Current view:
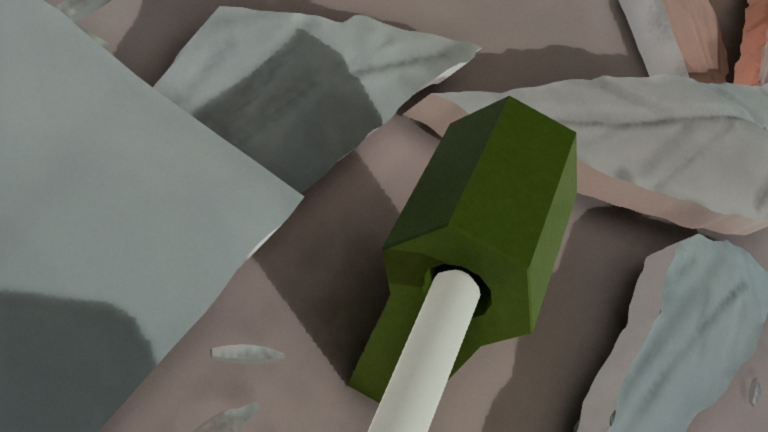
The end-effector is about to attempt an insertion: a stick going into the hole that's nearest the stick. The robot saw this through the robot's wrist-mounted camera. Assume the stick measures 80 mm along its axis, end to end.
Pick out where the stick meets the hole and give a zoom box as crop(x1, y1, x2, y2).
crop(310, 132, 610, 432)
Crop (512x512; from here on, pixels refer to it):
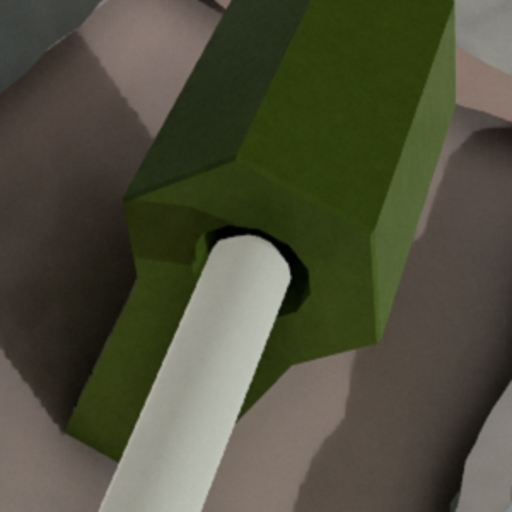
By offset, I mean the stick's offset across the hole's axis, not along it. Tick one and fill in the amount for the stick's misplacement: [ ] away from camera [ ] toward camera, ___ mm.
Toward camera, 3.5 mm
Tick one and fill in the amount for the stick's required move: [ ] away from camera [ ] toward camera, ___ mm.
Away from camera, 3.5 mm
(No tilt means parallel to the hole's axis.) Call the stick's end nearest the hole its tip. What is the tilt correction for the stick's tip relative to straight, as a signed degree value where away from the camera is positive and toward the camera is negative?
+9°
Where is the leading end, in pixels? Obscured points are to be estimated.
(256, 250)
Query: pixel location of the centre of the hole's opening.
(249, 273)
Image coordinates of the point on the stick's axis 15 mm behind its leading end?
(196, 397)
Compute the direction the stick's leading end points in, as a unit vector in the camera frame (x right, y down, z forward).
[0.37, -0.72, 0.59]
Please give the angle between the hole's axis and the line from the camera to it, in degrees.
47
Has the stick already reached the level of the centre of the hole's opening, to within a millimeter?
Yes
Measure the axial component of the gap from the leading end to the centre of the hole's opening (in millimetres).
0.6
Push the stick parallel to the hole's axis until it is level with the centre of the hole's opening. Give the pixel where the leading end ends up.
(258, 245)
